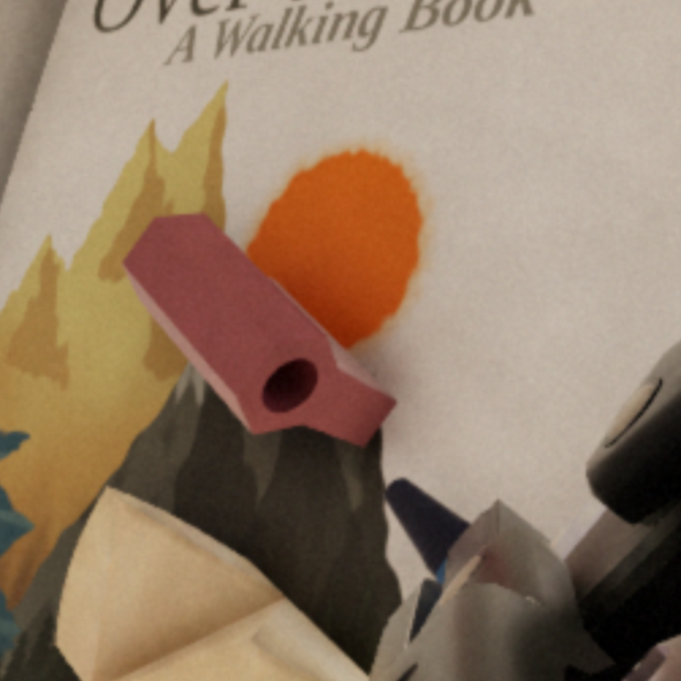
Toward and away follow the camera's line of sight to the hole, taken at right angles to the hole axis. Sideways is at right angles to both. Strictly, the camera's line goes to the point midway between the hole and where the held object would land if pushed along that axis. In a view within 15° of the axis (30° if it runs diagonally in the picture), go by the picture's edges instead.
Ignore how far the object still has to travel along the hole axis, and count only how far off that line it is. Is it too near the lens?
Yes
